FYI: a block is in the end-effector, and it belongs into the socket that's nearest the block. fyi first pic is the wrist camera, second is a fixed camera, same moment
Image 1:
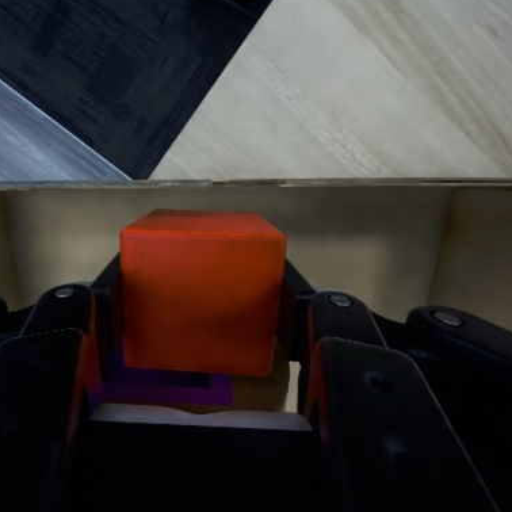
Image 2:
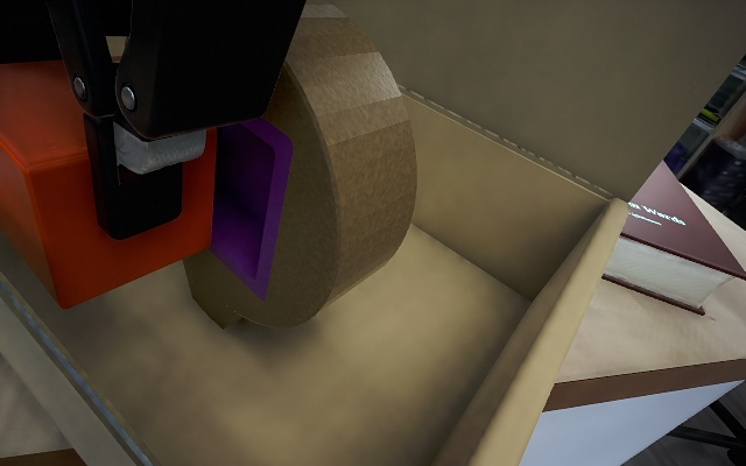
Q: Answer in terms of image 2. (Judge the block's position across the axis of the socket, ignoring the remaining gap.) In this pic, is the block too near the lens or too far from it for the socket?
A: Too far

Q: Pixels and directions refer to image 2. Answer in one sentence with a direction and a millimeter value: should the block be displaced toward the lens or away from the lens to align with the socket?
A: It should be displaced 18 mm toward the lens.

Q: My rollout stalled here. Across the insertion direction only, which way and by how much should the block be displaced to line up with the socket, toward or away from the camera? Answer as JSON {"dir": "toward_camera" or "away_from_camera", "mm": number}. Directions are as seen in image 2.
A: {"dir": "toward_camera", "mm": 18}

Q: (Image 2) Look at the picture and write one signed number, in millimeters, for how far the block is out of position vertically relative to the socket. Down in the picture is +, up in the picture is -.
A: -12 mm
